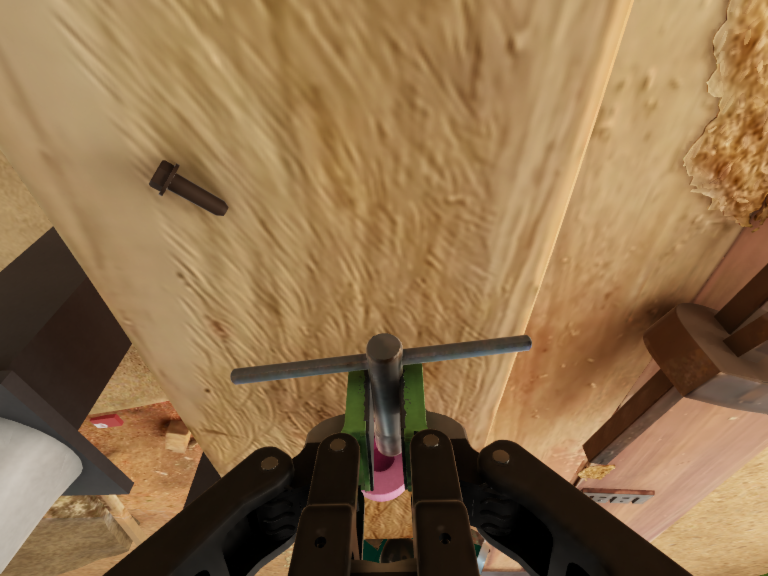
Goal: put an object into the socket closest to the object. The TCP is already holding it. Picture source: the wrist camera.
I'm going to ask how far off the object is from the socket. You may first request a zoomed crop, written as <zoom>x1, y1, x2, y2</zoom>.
<zoom>320, 380, 430, 490</zoom>
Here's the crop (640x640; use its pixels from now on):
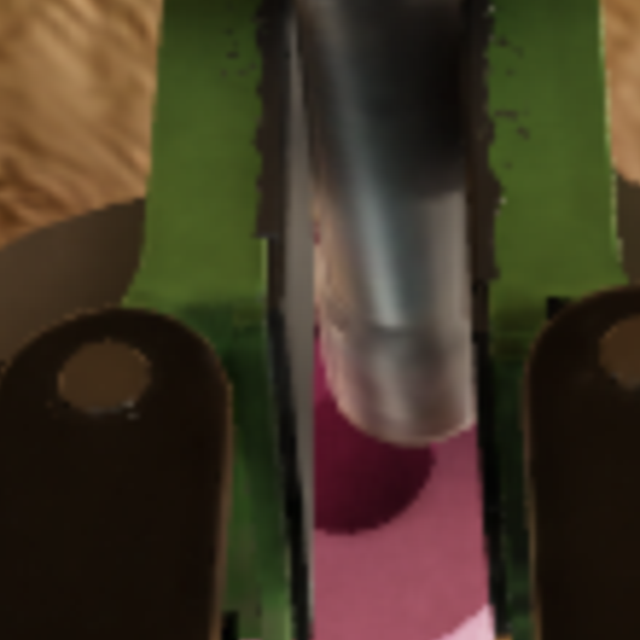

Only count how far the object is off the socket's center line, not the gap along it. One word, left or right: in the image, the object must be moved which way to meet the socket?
left

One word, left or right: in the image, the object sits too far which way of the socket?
right

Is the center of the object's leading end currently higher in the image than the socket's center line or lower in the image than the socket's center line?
higher

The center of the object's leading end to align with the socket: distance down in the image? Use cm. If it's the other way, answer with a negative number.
0.49

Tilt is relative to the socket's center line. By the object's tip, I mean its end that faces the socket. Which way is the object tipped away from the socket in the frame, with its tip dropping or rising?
dropping

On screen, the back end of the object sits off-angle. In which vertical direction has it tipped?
Up

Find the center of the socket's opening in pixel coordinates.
(345, 432)

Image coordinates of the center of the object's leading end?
(413, 362)

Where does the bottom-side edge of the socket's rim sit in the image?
(344, 535)

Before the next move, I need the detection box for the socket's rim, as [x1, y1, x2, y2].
[251, 335, 438, 534]

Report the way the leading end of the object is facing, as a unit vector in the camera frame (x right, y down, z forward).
[0.05, 0.71, 0.71]

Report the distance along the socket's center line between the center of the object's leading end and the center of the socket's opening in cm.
Can't tell exactly when looking along the axis: roughly 0.00 to 1.50 cm. A side view would settle it.

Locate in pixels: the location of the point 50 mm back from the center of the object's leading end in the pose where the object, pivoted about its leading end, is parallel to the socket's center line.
(406, 190)
